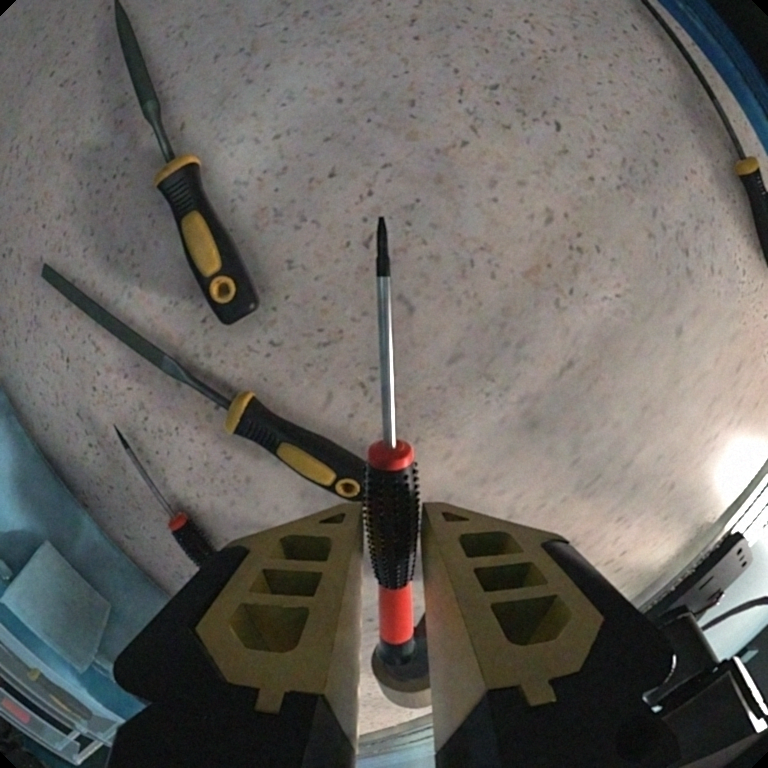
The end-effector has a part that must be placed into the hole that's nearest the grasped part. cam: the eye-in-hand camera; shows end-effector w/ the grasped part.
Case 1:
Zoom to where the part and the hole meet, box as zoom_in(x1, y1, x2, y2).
zoom_in(330, 580, 460, 710)
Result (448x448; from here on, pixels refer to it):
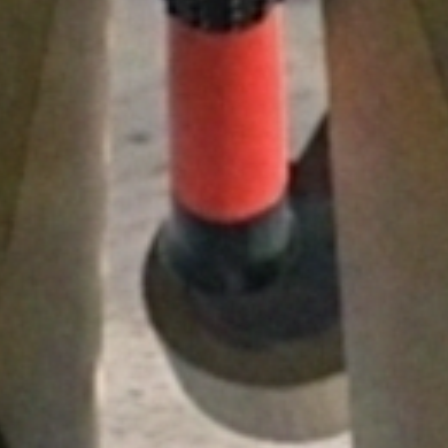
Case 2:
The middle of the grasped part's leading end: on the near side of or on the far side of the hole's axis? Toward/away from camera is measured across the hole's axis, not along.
Far side
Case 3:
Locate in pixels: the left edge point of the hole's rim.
(195, 290)
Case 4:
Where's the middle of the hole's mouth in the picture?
(280, 269)
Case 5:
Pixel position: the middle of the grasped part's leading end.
(229, 246)
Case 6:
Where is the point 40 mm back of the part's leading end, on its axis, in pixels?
(223, 49)
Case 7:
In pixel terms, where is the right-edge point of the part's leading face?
(296, 233)
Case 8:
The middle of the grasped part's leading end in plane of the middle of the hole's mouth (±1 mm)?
Yes
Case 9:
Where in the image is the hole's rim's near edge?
(302, 338)
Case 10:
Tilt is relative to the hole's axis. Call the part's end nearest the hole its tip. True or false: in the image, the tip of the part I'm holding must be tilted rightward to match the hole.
True
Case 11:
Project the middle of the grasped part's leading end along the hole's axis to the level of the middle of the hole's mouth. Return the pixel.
(230, 249)
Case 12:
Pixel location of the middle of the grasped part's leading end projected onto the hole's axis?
(279, 266)
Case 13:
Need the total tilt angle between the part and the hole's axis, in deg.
7°
